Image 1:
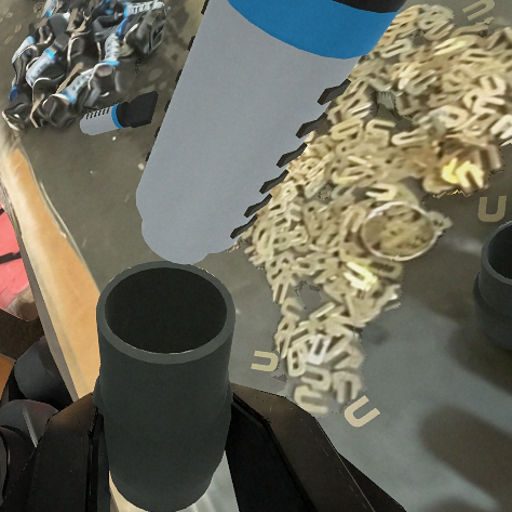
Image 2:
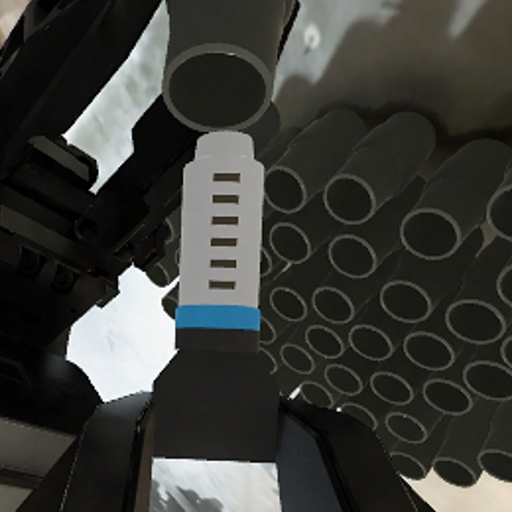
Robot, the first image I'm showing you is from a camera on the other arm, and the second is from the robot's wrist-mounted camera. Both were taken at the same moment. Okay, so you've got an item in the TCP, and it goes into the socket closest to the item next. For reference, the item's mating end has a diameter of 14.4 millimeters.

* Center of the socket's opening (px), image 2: x=216, y=95
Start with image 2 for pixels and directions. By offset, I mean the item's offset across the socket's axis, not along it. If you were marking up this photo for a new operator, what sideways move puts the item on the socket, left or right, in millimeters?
Left, 3 mm
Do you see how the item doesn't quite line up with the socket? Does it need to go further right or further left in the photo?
It needs to go further left.
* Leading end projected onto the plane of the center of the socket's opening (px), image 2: x=230, y=94
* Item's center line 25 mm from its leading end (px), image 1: x=265, y=63
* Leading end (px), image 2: x=224, y=141
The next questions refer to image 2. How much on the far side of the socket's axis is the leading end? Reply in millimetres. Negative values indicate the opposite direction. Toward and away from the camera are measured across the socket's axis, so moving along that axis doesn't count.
-1
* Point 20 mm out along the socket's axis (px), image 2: x=204, y=184
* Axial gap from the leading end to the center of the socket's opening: 11 mm
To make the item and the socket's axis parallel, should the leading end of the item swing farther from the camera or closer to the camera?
Farther
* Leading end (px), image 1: x=176, y=235
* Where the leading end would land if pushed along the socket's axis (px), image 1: x=174, y=293
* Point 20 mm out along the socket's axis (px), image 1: x=167, y=186
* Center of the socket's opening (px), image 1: x=165, y=304
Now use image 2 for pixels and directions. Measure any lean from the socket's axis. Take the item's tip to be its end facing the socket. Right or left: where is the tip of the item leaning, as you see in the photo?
left
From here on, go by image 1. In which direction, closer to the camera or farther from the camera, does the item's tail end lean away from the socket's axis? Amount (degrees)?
Closer, 9°
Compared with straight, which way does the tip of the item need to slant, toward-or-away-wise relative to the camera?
Toward the camera
